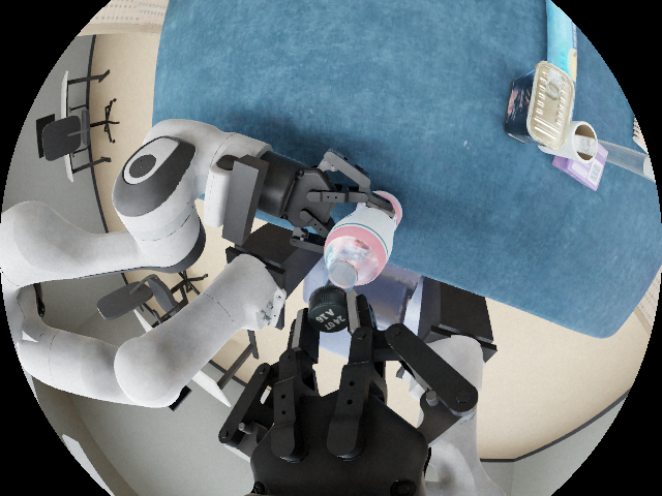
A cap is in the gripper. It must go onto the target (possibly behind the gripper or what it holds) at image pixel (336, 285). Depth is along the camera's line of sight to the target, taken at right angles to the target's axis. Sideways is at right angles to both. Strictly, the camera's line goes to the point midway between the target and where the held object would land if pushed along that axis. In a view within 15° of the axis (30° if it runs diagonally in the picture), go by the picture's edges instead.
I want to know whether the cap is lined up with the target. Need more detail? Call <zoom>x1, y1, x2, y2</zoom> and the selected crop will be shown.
<zoom>280, 250, 390, 360</zoom>
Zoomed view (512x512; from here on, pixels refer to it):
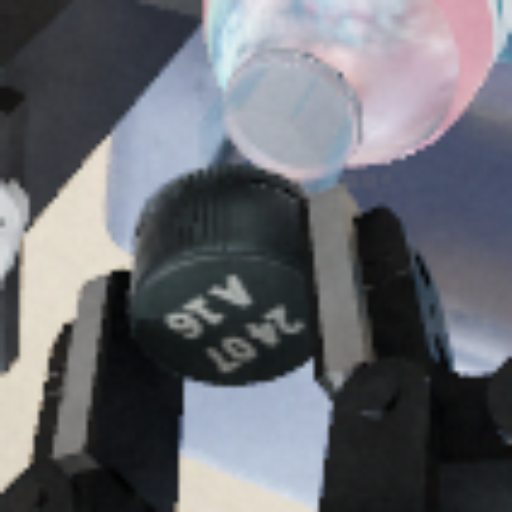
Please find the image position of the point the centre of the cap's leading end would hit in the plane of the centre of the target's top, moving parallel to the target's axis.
(274, 170)
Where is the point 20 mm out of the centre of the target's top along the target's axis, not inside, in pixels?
(216, 237)
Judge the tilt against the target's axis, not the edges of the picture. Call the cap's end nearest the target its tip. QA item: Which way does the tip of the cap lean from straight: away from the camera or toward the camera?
The tip leans 10° away from the camera.
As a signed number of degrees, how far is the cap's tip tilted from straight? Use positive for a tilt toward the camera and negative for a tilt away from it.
-10°
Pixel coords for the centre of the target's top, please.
(261, 165)
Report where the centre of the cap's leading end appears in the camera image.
(231, 240)
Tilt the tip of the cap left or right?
Right
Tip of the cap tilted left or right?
Left
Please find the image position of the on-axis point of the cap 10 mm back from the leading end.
(231, 284)
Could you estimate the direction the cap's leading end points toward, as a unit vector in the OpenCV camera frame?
[0.00, -0.47, 0.88]
